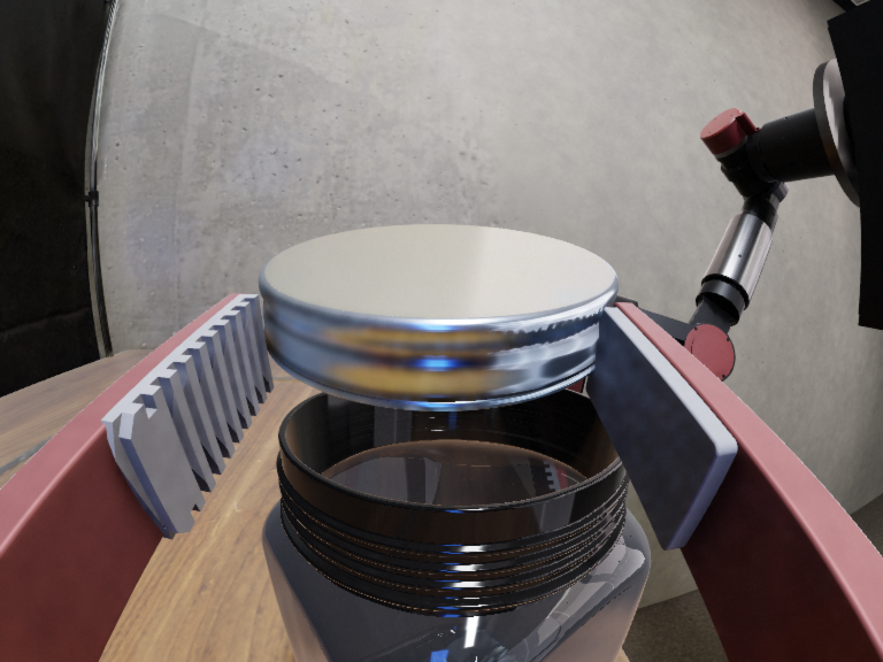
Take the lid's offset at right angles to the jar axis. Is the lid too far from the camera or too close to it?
Too far from the camera, by 14.6 mm.

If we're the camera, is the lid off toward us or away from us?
away from us

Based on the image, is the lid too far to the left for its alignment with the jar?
Yes

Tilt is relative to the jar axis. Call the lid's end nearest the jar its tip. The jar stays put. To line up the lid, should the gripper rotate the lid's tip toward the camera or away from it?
Rotate the tip 15.9° toward the camera.
